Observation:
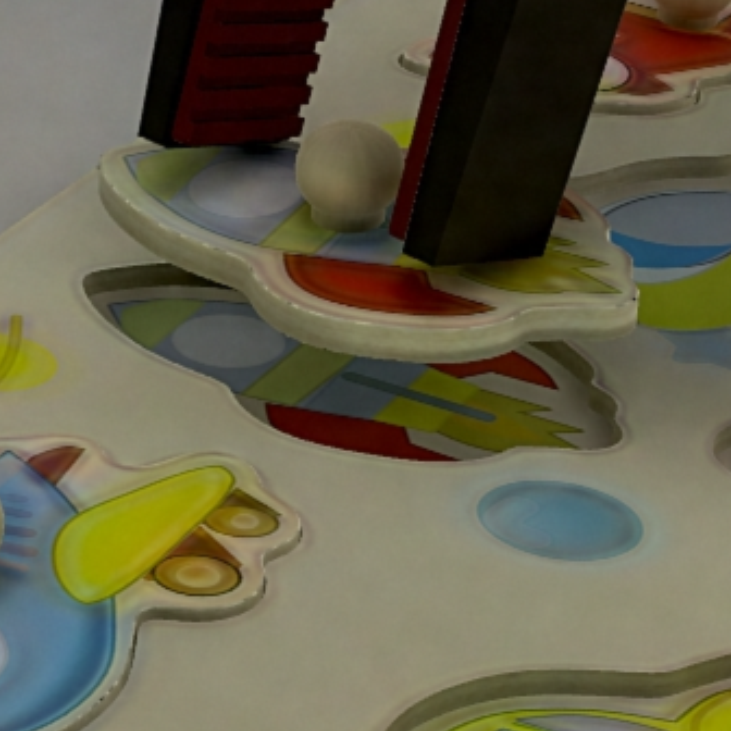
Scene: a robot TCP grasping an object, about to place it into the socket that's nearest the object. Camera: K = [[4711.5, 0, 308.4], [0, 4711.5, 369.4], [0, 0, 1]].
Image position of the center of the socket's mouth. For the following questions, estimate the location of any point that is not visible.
(356, 355)
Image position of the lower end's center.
(371, 254)
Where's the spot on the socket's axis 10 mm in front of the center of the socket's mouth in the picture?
(364, 280)
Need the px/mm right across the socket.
8.2
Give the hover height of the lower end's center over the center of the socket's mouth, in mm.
14 mm
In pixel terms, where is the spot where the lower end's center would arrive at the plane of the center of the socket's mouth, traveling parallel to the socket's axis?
(360, 356)
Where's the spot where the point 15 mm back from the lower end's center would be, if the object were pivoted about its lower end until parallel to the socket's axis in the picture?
(384, 140)
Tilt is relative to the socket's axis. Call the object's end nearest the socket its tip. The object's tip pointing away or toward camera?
away
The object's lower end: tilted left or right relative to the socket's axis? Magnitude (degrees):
right, 3 degrees
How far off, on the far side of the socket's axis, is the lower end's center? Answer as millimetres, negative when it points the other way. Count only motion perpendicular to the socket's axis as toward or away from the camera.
0
